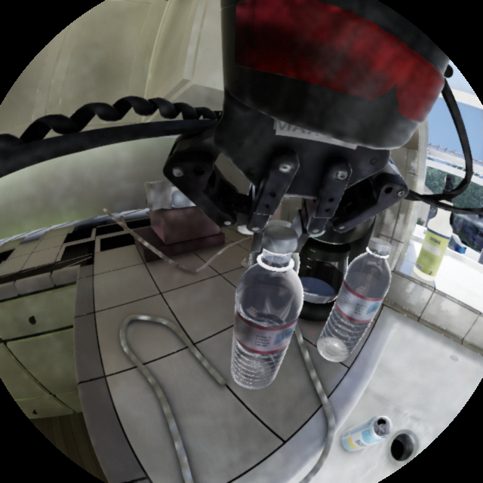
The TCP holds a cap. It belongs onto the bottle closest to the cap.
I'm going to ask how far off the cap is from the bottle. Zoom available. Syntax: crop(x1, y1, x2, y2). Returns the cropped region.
crop(230, 200, 330, 300)
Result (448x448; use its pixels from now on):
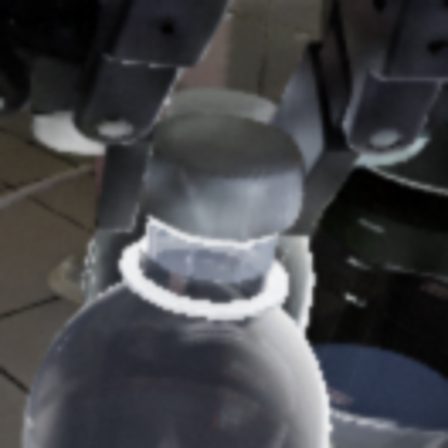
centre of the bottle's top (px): [213, 218]
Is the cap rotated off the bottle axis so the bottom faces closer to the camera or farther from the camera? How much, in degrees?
farther, 6°
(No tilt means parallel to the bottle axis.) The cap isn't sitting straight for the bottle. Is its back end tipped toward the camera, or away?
Toward
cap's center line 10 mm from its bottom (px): [223, 149]
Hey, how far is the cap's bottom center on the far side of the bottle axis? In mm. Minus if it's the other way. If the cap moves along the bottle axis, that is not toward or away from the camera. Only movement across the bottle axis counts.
-0.6
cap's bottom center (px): [216, 199]
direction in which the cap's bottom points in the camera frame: [-0.04, 0.88, 0.46]
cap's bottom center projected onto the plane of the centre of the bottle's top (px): [213, 219]
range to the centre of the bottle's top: 15.6 cm
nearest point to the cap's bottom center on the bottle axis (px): [216, 197]
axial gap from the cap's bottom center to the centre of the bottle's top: 4.0 mm
